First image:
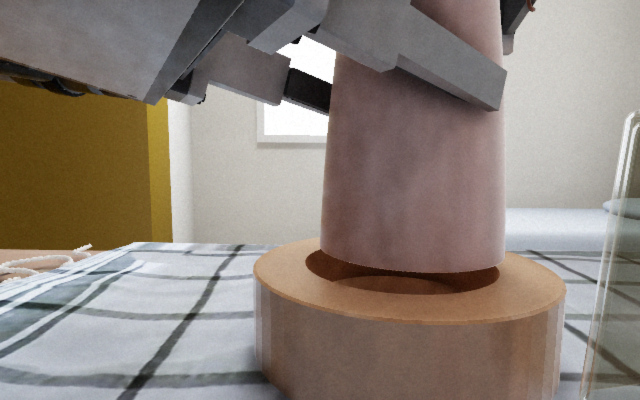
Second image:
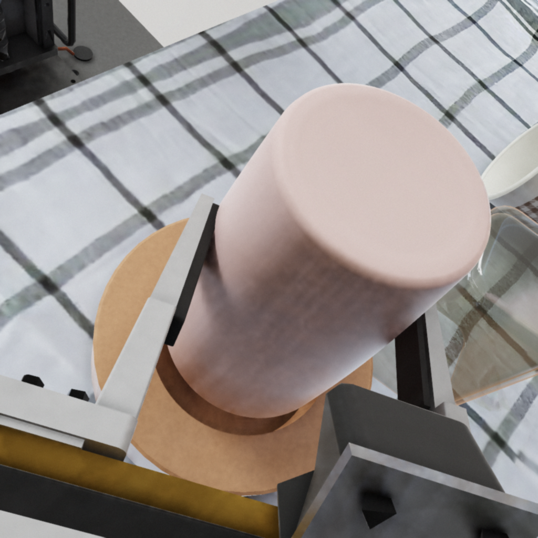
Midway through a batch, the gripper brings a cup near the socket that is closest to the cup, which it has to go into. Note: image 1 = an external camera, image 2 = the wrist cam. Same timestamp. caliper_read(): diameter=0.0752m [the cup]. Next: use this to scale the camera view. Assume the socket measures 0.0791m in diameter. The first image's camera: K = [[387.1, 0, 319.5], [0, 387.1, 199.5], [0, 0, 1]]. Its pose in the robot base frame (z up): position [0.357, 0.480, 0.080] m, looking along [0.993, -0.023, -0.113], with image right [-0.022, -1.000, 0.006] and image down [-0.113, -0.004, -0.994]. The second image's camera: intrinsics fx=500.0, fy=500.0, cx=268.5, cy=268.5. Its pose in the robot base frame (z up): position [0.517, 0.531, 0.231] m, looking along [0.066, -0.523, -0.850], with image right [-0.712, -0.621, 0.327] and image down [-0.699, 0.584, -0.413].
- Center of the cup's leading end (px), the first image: [407, 248]
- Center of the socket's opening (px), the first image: [397, 261]
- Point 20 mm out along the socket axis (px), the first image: [399, 215]
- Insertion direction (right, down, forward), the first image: [-0.01, 0.99, 0.11]
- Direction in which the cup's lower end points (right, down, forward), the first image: [-0.02, 1.00, 0.10]
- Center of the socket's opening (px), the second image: [245, 337]
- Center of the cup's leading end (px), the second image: [254, 326]
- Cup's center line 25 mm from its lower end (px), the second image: [274, 304]
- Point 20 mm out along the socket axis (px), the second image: [260, 322]
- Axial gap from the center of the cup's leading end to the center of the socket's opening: 5.6 mm
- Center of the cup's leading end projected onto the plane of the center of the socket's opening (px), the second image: [250, 330]
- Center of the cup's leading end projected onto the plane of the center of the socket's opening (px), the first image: [407, 261]
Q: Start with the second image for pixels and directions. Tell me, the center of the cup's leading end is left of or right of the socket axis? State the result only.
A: Right
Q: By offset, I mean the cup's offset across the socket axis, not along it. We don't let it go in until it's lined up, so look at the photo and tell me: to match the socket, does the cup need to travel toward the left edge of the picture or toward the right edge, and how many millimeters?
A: Toward the left edge, 2.2 mm
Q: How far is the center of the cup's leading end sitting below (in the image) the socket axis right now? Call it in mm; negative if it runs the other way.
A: -3.5
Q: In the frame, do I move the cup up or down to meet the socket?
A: down
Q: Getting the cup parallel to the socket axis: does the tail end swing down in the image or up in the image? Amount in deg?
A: Down, 1°
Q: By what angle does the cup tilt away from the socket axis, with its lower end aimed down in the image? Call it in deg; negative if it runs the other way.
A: 1
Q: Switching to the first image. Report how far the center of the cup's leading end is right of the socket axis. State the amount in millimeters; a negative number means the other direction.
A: 3.8
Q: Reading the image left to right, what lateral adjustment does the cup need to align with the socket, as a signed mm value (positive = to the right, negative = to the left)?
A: -3.8 mm
